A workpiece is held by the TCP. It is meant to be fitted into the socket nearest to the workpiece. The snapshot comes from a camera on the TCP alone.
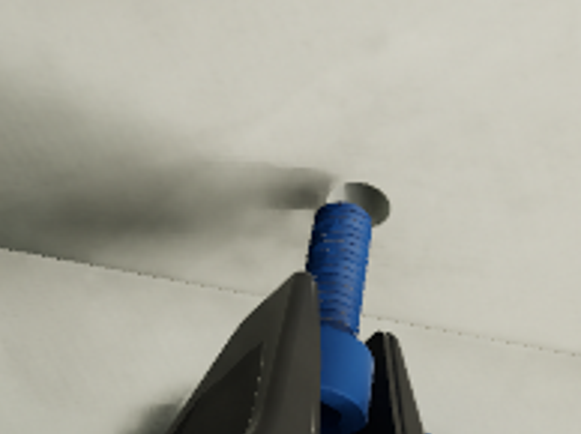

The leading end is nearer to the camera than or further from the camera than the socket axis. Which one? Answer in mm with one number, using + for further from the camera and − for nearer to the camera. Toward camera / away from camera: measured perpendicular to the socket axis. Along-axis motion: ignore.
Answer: -3
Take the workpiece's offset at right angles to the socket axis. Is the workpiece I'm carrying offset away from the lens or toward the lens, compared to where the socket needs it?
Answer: It's offset toward the lens.
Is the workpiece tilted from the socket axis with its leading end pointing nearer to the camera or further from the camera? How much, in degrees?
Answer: Nearer, 6°
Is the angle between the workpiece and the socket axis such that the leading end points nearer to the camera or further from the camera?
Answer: Nearer
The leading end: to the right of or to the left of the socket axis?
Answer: Left
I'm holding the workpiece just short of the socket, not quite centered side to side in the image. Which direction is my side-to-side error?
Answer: Leftward.
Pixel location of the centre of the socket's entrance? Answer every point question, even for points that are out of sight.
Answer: (358, 206)
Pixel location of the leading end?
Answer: (343, 221)
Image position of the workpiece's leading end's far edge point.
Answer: (340, 239)
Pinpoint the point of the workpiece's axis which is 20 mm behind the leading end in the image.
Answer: (322, 351)
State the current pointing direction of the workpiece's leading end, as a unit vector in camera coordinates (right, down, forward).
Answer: [0.12, -0.61, 0.78]
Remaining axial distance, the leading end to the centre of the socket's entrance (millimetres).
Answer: 6 mm
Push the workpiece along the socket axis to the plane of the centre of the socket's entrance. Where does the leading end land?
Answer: (349, 189)
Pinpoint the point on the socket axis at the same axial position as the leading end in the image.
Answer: (353, 238)
